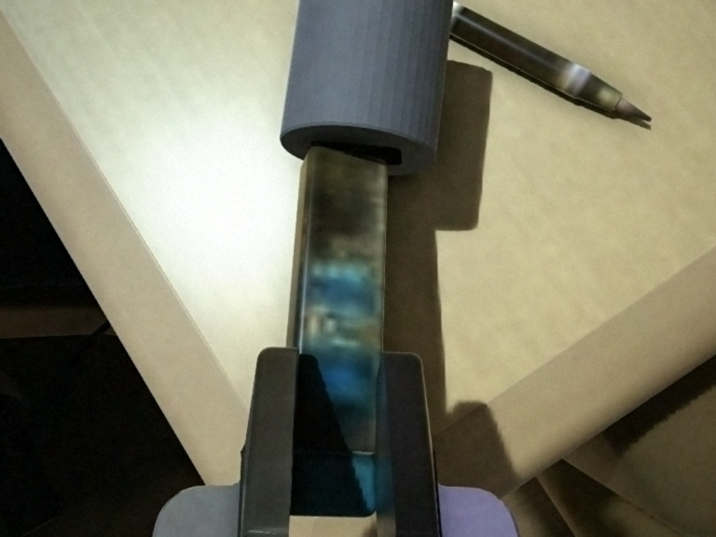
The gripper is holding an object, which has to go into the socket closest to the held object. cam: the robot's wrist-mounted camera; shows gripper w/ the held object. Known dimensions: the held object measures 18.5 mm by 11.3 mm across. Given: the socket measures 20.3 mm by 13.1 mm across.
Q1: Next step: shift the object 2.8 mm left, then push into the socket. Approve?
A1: Not yet. That move goes the wrong way. Tilt the object's rear end 3.8 degrees left and 13.3 degrees farther from the camera, pivoting on its leading end. Twist it 22.6 degrees counterclockwise, as seen from its rear end. Shift the object 2.8 mm right. Then guide it straight in.

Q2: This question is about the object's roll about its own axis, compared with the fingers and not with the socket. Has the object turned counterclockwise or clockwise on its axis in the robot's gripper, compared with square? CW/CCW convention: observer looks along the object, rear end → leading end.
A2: clockwise
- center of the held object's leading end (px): (344,161)
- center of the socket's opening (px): (357,153)
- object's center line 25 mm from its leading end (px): (338,263)
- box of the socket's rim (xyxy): [308, 139, 402, 165]
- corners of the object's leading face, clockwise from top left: (311,141), (390,157), (373,179), (299,164)
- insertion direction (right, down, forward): [0.12, -0.99, 0.11]
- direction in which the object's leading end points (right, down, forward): [0.04, -0.94, 0.33]
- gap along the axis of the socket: 2.1 mm
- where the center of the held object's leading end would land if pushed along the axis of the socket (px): (345,152)
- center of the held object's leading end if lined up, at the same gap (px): (356,162)
